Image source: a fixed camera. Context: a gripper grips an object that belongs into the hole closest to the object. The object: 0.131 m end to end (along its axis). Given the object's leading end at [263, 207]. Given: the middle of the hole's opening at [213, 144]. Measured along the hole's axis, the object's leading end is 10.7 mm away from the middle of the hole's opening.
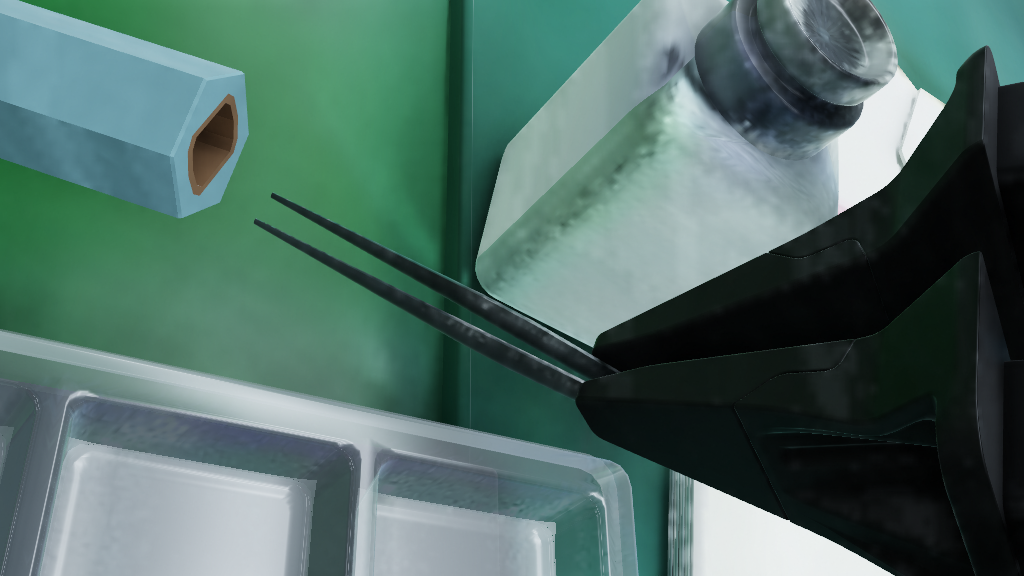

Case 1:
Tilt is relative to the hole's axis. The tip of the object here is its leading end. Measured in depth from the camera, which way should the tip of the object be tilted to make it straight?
Away from the camera
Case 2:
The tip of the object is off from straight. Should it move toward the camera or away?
away
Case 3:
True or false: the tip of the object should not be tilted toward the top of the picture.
True
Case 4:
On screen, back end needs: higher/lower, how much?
Higher, 10°
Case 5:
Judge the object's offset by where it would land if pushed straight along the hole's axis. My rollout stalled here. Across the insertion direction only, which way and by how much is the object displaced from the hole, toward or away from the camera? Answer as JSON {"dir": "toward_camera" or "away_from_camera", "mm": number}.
{"dir": "away_from_camera", "mm": 2.8}
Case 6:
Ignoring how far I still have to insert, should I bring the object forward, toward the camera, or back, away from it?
I should bring it forward.
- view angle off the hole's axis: 66 degrees
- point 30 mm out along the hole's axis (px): [377, 198]
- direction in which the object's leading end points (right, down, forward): [-0.88, -0.47, -0.08]
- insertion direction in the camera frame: [-0.94, -0.31, 0.11]
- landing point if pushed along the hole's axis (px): [206, 188]
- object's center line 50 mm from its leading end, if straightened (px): [539, 299]
